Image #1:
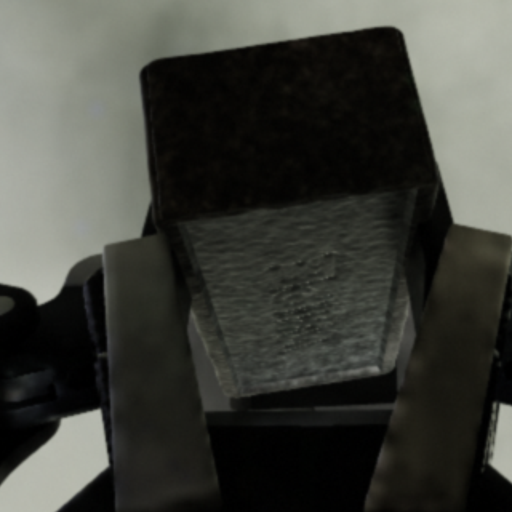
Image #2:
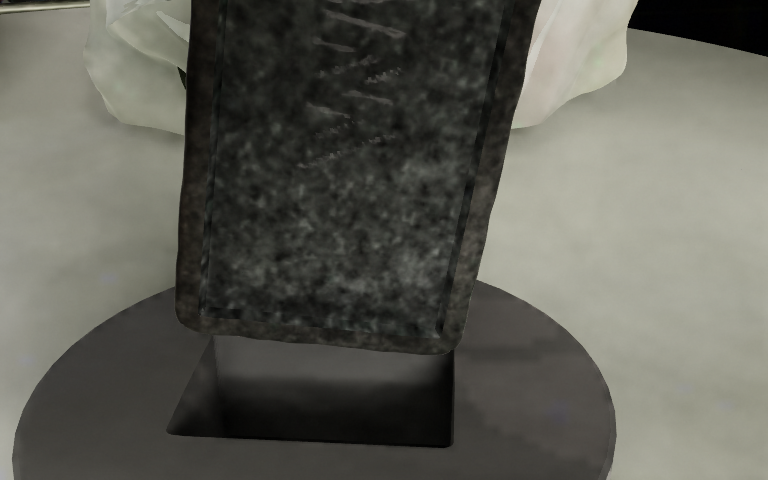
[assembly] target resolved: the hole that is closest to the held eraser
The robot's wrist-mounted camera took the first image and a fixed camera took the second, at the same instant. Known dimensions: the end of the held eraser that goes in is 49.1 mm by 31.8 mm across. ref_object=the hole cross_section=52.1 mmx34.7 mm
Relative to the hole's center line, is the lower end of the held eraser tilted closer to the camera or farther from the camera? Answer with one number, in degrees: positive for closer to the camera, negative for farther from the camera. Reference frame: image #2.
-1
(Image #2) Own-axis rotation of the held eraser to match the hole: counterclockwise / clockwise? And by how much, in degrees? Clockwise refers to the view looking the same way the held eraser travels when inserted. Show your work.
Across its lower end, its midline runs from x=194, y=289 to x=439, y=313
Matched to the hole, that would run from x=198, y=280 to x=440, y=323
So it's rolled about 8° counterclockwise
=> 8 degrees clockwise
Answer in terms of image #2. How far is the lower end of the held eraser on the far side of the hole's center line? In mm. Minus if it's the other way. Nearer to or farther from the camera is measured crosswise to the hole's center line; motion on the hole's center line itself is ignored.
-0.1
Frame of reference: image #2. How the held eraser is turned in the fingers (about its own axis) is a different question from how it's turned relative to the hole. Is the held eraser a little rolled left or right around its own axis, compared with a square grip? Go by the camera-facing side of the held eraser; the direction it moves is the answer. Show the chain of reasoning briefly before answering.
Across its lower end, its midline runs from x=194, y=289 to x=439, y=313
Square in the fingers, that would run from x=198, y=281 to x=440, y=322
So it's rolled about 8° right
=> right
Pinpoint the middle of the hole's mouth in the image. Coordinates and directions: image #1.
x=311, y=351
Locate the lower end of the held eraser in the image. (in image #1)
x=302, y=334
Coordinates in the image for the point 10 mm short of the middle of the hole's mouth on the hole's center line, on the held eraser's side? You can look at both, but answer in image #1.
x=305, y=342
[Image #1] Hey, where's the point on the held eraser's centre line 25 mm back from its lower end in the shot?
x=299, y=306
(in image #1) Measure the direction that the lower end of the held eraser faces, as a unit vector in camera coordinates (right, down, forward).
[0.04, 0.45, 0.89]
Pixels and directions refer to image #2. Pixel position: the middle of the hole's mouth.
x=320, y=384
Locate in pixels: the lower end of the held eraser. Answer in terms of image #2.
x=319, y=302
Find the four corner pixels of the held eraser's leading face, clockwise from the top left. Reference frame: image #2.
x=205, y=250, x=429, y=274, x=450, y=361, x=181, y=337
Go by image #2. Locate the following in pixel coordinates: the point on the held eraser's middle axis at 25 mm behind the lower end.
x=336, y=177
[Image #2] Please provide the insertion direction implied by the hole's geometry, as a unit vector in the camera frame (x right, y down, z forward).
[0.00, 0.90, 0.43]
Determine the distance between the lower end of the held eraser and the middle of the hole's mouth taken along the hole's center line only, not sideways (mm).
18.5
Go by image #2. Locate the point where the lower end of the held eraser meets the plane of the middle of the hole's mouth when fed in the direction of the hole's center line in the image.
x=323, y=384
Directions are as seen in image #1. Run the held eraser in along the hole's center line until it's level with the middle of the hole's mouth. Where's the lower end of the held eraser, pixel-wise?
x=312, y=351
